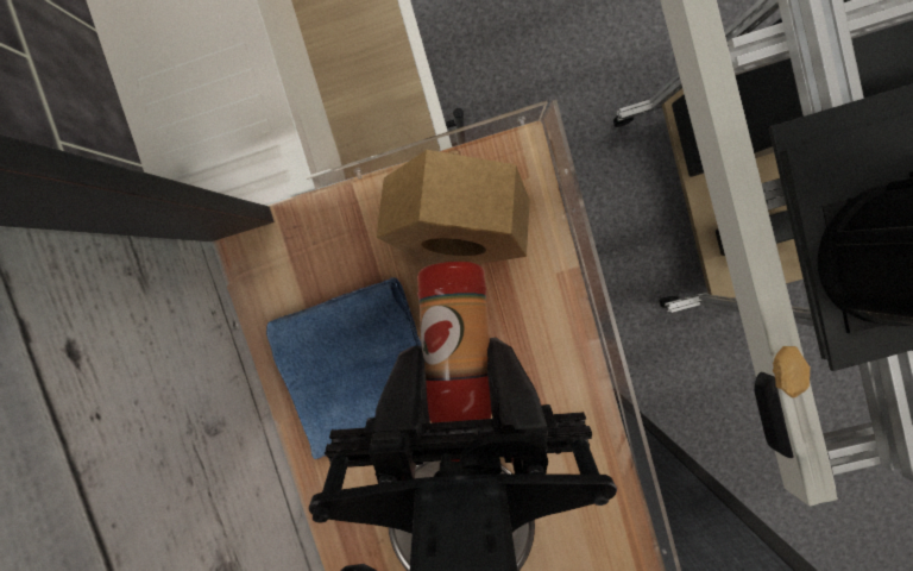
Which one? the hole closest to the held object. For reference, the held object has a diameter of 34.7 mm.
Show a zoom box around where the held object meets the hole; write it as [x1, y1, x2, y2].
[270, 120, 620, 470]
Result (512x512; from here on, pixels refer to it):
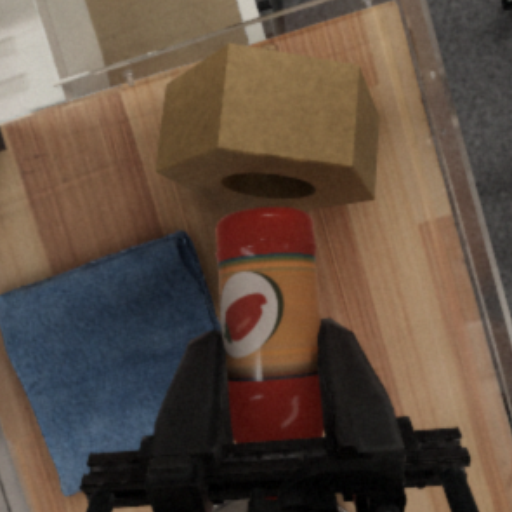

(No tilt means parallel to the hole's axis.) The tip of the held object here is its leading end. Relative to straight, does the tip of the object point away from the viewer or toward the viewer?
away

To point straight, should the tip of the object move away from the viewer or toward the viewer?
toward

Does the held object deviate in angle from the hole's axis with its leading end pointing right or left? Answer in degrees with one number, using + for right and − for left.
-9

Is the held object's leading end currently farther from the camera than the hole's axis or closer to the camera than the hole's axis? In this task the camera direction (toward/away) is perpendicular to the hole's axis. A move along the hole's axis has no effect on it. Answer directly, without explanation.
Closer

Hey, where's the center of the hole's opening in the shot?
[268, 186]

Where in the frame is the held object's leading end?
[264, 216]

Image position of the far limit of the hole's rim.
[267, 197]

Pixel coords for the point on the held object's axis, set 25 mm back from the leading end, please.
[269, 288]

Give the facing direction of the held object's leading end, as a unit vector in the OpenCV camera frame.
[-0.07, -0.98, 0.18]

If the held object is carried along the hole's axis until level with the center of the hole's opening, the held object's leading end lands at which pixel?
[267, 175]

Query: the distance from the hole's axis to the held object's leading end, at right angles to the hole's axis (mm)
15.7
